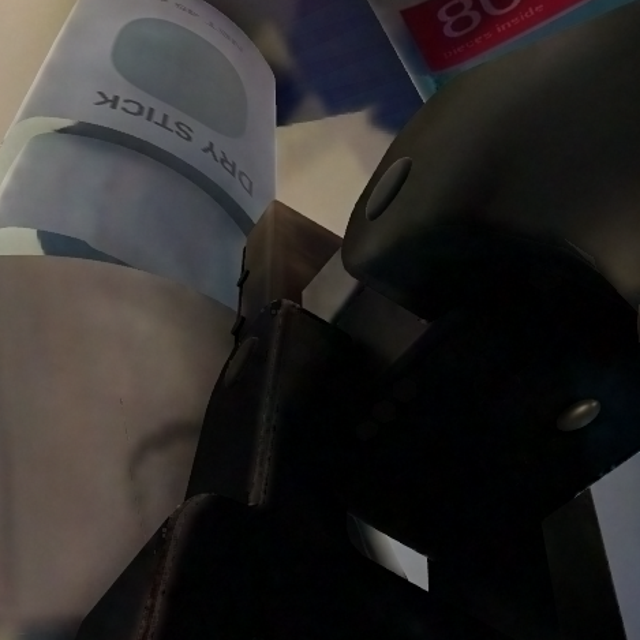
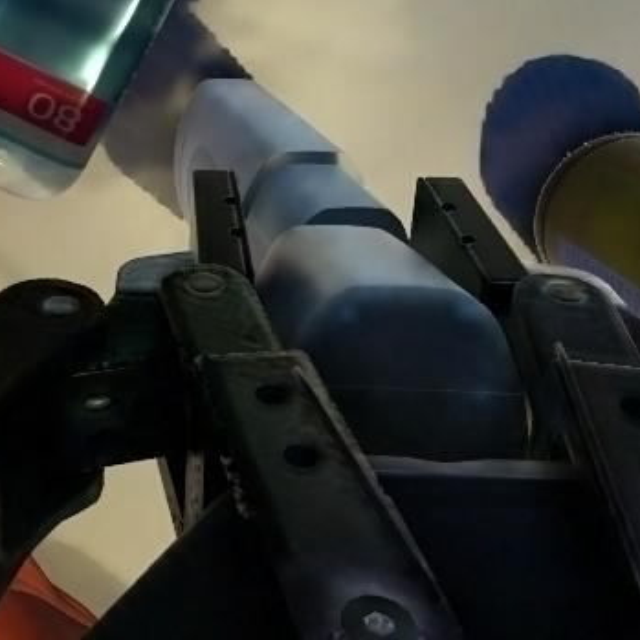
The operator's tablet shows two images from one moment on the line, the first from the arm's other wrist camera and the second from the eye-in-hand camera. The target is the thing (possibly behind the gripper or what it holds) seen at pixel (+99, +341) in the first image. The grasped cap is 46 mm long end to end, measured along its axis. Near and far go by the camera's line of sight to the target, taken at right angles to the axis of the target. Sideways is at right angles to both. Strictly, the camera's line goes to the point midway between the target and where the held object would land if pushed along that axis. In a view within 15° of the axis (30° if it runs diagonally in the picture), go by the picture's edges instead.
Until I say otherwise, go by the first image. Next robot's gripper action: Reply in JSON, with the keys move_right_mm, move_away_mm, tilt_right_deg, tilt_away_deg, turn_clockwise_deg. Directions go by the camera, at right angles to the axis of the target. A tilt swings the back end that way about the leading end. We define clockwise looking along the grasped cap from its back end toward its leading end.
{"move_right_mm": -3.7, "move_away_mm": 8.8, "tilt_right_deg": -13, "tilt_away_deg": 5, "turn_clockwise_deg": 0}
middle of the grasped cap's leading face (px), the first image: [119, 398]
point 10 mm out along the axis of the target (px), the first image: [87, 391]
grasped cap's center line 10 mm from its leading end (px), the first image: [131, 461]
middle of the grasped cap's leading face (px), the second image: [330, 364]
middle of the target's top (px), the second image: [345, 311]
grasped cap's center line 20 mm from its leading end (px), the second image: [356, 407]
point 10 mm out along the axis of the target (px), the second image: [364, 336]
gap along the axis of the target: 20.4 mm
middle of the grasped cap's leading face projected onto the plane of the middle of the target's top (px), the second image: [294, 309]
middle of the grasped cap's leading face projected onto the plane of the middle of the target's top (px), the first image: [141, 292]
